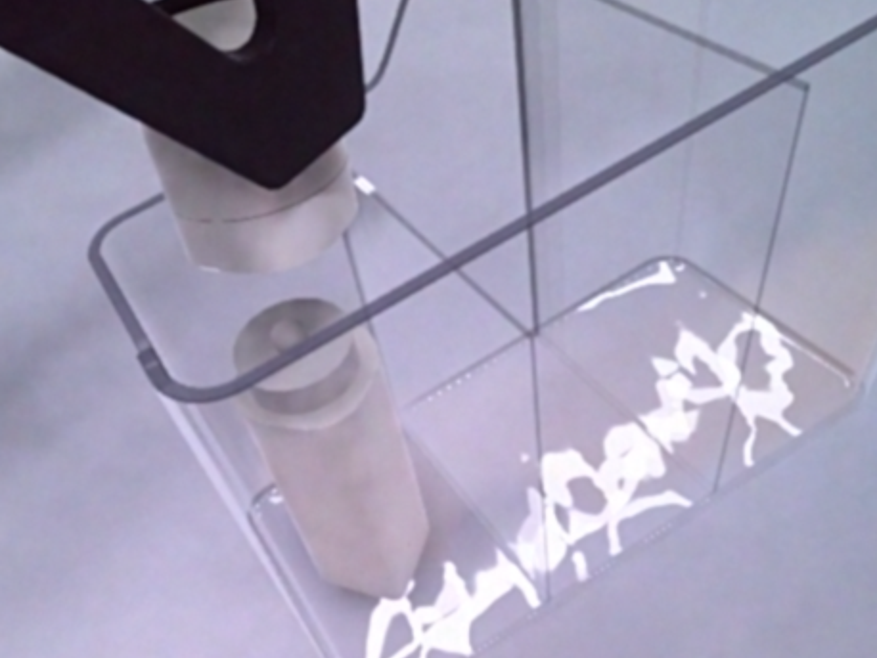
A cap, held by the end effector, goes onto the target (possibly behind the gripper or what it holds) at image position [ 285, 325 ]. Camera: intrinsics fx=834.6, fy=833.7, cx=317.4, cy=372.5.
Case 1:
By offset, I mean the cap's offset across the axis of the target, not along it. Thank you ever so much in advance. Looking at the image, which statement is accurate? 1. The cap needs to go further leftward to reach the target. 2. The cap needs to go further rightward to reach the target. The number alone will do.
1
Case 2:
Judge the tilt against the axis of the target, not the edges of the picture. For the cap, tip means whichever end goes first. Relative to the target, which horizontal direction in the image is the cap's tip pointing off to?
Left
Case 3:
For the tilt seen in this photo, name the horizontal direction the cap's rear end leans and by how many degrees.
Right, 3°
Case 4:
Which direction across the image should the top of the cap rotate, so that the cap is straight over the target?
Left
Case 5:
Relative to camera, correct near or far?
Near
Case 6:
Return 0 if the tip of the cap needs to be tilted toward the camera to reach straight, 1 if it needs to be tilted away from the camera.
1
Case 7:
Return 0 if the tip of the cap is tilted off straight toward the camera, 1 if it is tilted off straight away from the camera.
0
